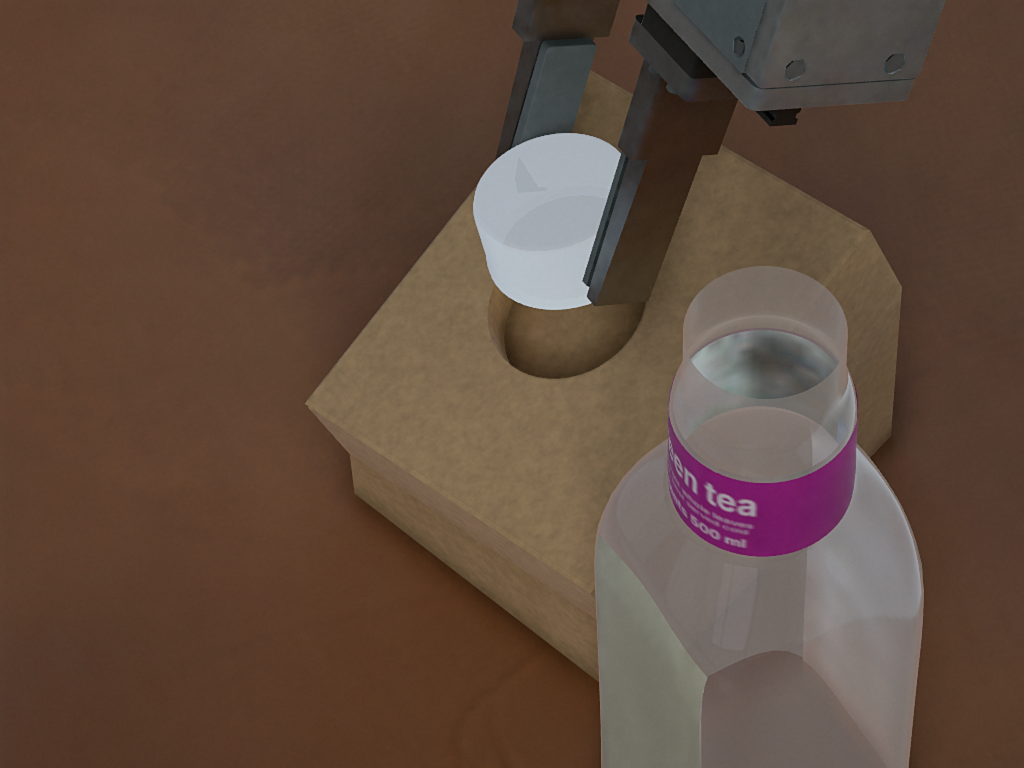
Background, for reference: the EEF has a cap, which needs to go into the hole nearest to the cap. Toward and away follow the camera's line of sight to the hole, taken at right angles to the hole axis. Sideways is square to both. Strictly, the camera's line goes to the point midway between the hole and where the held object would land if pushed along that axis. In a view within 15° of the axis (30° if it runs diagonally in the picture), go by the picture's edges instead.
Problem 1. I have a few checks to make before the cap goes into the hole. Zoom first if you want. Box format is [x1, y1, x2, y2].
[420, 120, 760, 460]
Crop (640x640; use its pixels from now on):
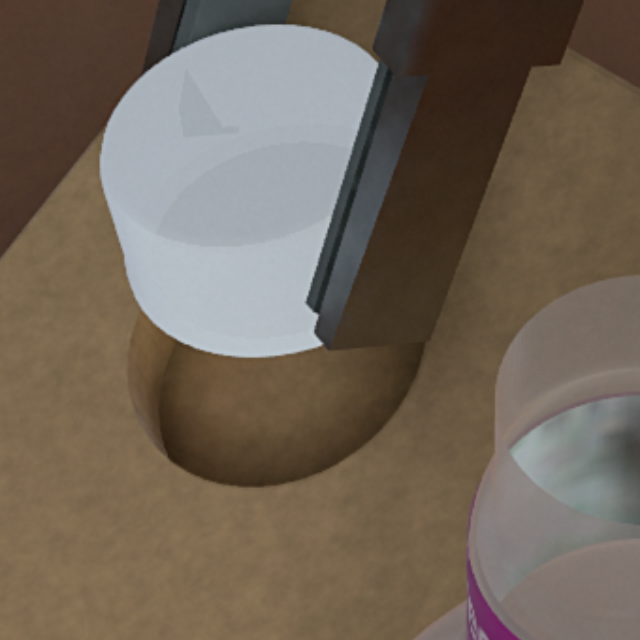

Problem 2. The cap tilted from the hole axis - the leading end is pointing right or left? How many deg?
left, 13°

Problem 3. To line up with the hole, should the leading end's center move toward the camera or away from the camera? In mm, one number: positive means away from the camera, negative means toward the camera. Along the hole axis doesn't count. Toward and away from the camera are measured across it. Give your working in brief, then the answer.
Leading end at (280, 239), hole at (276, 344)
Gap along the axis ≈ 10.4 mm
Pushed straight in, it lands at (306, 275)
Its miss has a component of 38.2 px away from the camera
Scale that way ≈ 6.43 px/mm
Offset = 38.2 / 6.43 = 5.9 mm
Final answer: -5.9

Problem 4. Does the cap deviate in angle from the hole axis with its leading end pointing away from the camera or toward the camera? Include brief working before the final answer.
Leading end at (280, 239)
20 mm back along its center line: (248, 133)
If it were straight, that would be at (229, 166)
The difference has a component of 19.3 px away from the camera
At about 6.5 px/mm, that's 19.3 / 6.5 = 3.0 mm
Its back end leans asin(3.0 / 20) = 9° that way, so its leading end points toward the camera
Final answer: toward

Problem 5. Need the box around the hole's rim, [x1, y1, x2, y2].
[127, 203, 426, 487]

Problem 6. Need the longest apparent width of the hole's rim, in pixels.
317 px

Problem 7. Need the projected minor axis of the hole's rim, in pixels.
263 px

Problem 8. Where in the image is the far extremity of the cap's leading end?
(209, 149)

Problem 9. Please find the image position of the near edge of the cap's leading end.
(353, 331)

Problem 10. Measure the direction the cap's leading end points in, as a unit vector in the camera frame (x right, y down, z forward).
[0.21, 0.64, 0.73]

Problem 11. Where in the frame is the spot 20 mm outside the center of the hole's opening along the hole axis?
(225, 274)

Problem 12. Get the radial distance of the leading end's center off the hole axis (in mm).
10.2 mm
